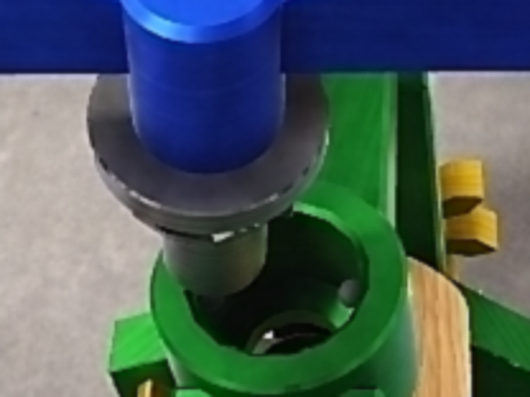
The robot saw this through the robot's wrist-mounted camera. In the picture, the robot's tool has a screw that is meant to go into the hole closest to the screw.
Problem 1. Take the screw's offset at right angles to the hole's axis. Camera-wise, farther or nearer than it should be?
Farther
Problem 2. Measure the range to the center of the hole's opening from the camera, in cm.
16.5 cm
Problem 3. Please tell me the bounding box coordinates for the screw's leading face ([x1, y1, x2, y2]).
[163, 211, 266, 302]
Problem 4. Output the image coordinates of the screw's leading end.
(214, 255)
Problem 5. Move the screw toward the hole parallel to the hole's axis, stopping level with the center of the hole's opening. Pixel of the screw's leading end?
(216, 262)
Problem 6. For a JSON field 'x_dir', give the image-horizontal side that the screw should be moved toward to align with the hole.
right
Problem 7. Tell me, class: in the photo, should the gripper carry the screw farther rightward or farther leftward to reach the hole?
It should carry it farther rightward.
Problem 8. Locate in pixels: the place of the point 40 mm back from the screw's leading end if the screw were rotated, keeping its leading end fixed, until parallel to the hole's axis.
(146, 15)
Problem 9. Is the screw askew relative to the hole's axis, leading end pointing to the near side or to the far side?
far side
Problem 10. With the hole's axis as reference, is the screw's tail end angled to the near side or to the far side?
near side
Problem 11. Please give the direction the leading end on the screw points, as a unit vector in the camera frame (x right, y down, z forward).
[0.04, 0.56, 0.83]
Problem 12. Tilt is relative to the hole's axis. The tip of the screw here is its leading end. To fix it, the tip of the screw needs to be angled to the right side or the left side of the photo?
It needs to be angled to the right side.
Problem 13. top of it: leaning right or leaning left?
right
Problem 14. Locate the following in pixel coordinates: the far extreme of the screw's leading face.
(204, 212)
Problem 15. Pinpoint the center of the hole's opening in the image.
(275, 276)
